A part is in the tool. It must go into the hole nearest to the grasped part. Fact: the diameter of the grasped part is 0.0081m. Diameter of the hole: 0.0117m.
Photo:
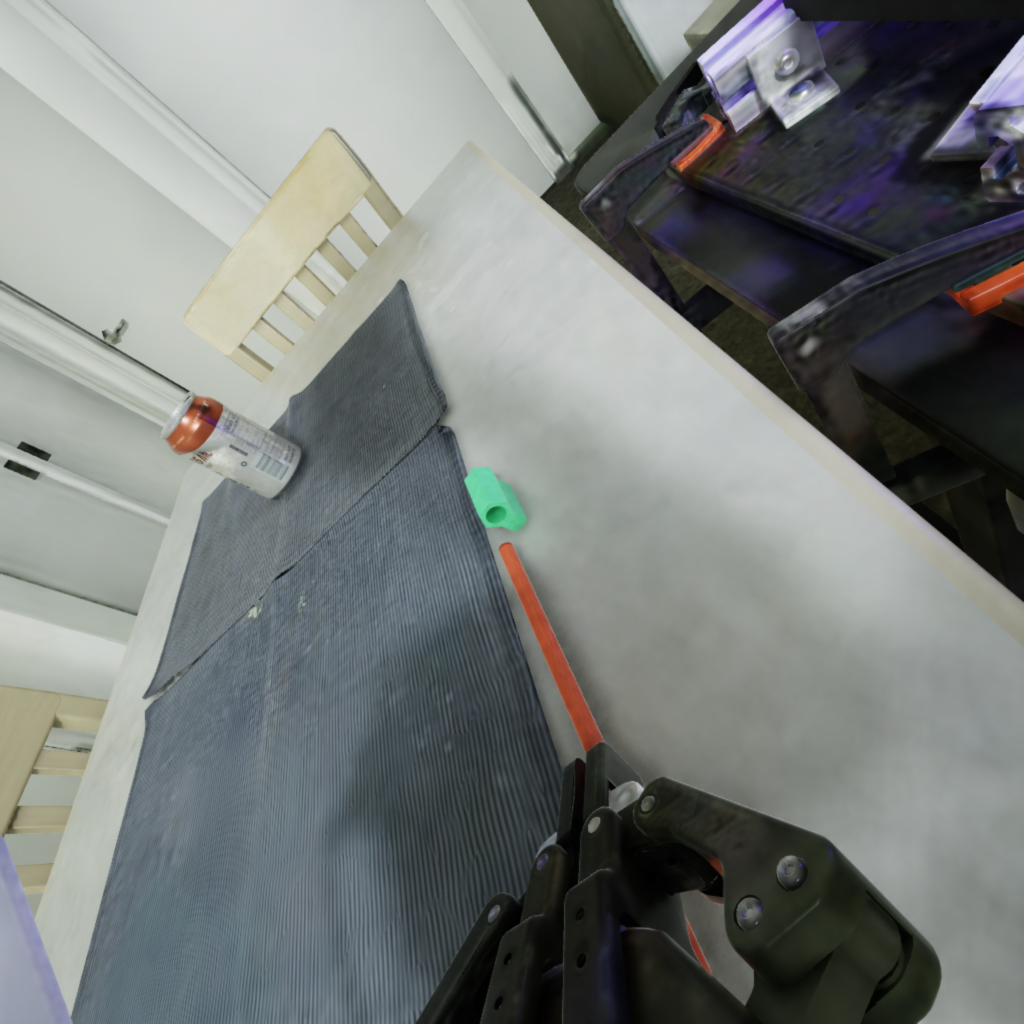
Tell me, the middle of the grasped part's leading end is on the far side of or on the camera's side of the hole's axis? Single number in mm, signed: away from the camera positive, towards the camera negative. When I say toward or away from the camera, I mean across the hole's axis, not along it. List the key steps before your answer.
Leading end at (505, 547), hole at (496, 514)
Gap along the axis ≈ 20.6 mm
Pushed straight in, it lands at (495, 523)
Its miss has a component of 7.4 px away from the camera
Scale that way ≈ 1.37 px/mm
Offset = 7.4 / 1.37 = 5.4 mm
Answer: 5.4
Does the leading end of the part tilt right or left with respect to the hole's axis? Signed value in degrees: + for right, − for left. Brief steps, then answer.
Leading end at (505, 547)
50 mm back along its center line: (537, 619)
If it were straight, that would be at (536, 619)
The difference has a component of 0.9 px right
At about 2.21 px/mm, that's 0.9 / 2.21 = 0.4 mm
Its tail end leans asin(0.4 / 50) = 0° that way
Answer: 0
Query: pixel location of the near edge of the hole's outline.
(492, 507)
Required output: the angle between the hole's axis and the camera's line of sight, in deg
41°
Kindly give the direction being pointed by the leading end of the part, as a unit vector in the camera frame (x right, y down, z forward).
[-0.30, -0.60, 0.74]
